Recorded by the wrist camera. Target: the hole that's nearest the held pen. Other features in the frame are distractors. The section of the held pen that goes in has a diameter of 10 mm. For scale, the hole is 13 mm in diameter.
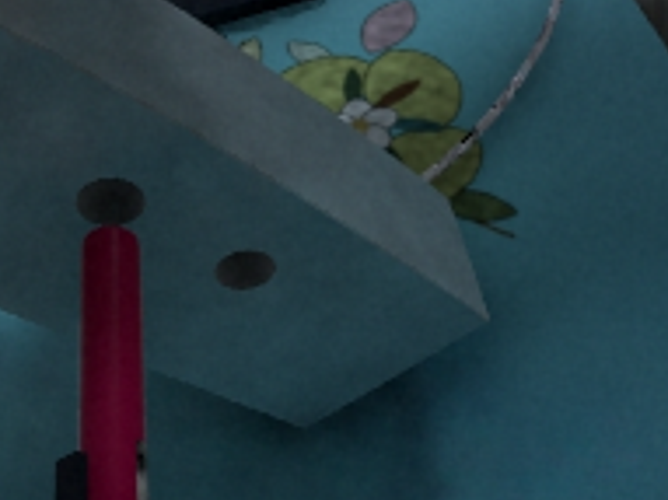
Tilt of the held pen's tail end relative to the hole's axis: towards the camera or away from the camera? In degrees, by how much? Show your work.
If it were straight, the held pen would be seen about 48° from end-on
It's seen about 55° from end-on
Its tail end leans 55 - 48 = 7° away from the camera, so its leading end points towards the camera
Answer: Away, 7°

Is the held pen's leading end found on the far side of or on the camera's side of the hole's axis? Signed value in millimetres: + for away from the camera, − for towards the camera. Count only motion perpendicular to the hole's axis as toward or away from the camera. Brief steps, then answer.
Leading end at [110, 241], hole at [110, 202]
Gap along the axis ≈ 13.0 mm
Pushed straight in, it lands at [109, 187]
Its miss has a component of 15.1 px towards the camera
Scale that way ≈ 3.88 px/mm
Offset = 15.1 / 3.88 = 3.9 mm
Answer: -3.9

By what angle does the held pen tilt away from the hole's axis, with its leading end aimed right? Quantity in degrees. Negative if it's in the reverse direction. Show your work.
Leading end at [110, 241]
30 mm back along its center line: [111, 404]
If it were straight, that would be at [113, 393]
The difference has a component of 1.3 px left
At about 6.67 px/mm, that's 1.3 / 6.67 = 0.2 mm
Its tail end leans asin(0.2 / 30) = 0° that way
Answer: 0
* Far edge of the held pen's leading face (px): [110, 257]
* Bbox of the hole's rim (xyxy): [75, 177, 145, 226]
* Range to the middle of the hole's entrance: 15.2 cm
